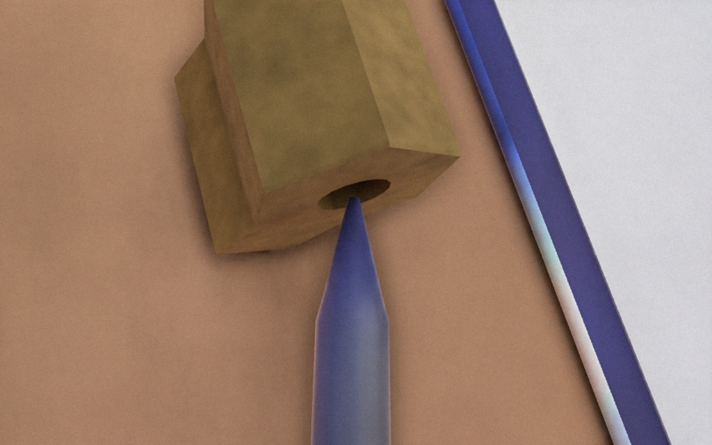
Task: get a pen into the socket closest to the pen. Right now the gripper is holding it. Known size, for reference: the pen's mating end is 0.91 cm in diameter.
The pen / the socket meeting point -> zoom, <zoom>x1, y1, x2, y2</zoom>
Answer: <zoom>180, 15, 610, 445</zoom>
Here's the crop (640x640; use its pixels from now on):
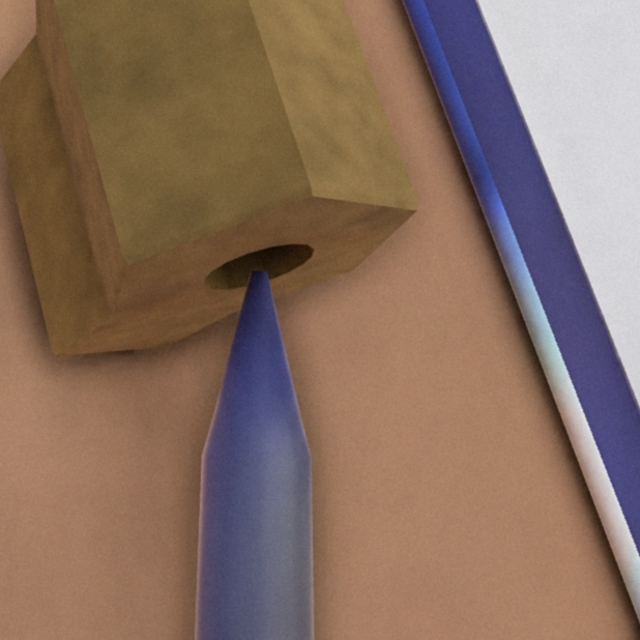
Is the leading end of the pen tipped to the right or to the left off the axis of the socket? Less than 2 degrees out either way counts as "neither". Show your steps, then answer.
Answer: Leading end at [258, 272]
20 mm back along its center line: [255, 507]
If it were straight, that would be at [328, 497]
The difference has a component of 72.6 px to the left
At about 12.15 px/mm, that's 72.6 / 12.15 = 6.0 mm
Its rear end leans asin(6.0 / 20) = 17° that way, so its leading end points to the right
So: Right
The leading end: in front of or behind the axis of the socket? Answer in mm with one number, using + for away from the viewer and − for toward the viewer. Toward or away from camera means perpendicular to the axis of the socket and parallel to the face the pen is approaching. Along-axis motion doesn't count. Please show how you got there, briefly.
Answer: Leading end at [258, 272], socket at [259, 267]
Gap along the axis ≈ 0.9 mm
Pushed straight in, it lands at [255, 263]
Its miss has a component of 5.7 px toward the viewer
Scale that way ≈ 3.12 px/mm
Offset = 5.7 / 3.12 = 1.8 mm
So: -1.8
